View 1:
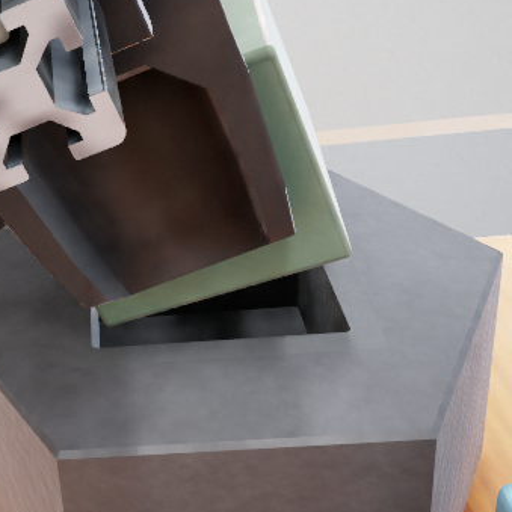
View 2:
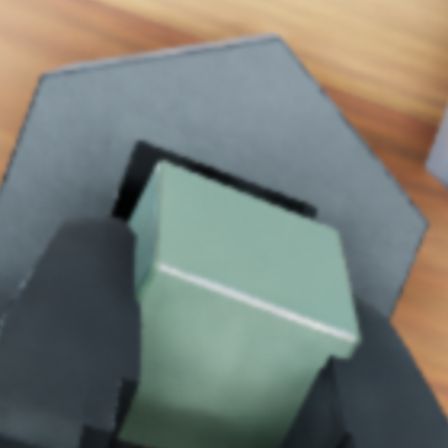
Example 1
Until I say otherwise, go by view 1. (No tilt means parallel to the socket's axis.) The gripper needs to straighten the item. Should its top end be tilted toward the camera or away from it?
away
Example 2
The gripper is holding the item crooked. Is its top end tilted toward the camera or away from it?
toward
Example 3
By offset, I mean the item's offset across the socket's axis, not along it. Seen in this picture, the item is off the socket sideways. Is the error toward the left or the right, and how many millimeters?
Toward the right, 1 mm
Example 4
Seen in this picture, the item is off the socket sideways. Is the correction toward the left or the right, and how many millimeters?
Toward the left, 1 mm
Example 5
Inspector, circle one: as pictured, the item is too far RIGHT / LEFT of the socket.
Right
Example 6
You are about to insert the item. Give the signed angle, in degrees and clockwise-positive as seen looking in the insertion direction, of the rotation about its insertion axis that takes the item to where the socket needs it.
-4°
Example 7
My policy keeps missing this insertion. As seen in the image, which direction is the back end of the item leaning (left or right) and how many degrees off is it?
Left, 18 degrees
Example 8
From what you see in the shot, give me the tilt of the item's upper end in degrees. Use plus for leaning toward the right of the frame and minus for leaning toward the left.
-18°
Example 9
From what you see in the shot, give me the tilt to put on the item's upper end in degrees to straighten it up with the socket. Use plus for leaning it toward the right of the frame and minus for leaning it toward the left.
18°
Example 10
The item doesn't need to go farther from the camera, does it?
Yes, it does.
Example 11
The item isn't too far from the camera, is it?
No, it isn't.
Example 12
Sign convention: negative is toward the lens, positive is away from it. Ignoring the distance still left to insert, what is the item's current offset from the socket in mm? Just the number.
-2
